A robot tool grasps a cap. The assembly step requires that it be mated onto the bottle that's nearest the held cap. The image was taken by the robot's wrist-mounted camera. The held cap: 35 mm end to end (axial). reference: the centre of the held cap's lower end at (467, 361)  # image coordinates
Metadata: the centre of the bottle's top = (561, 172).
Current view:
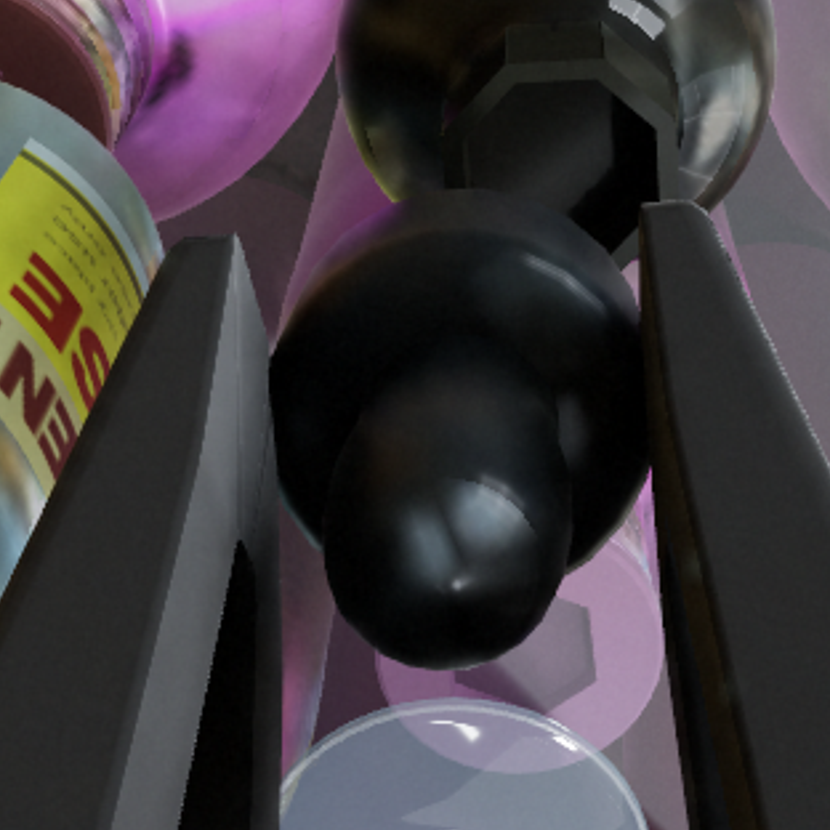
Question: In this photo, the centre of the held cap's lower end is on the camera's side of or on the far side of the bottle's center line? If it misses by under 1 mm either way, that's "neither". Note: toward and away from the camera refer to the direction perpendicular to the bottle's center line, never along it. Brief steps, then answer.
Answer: Leading end at (467, 361), bottle at (561, 172)
Gap along the axis ≈ 18.3 mm
Pushed straight on, it lands at (476, 246)
Its miss has a component of 75.7 px away from the camera
Scale that way ≈ 13.57 px/mm
Offset = 75.7 / 13.57 = 5.6 mm
Final answer: Far side

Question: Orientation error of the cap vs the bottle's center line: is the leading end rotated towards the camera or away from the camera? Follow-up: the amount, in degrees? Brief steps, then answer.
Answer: If it were straight, the cap would be seen about 26° from end-on
It's seen about 17° from end-on
Its tail end leans 26 - 17 = 9° towards the camera, so its leading end points away from the camera
Final answer: 9° away

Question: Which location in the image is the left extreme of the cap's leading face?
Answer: (284, 358)

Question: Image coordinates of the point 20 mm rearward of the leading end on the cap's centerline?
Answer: (454, 474)

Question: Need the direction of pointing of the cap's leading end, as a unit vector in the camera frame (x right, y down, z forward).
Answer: [-0.06, -0.16, 0.99]

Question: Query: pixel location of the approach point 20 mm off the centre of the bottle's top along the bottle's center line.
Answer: (564, 289)

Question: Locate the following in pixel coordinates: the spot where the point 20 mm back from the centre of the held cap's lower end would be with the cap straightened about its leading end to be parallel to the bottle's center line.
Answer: (454, 529)
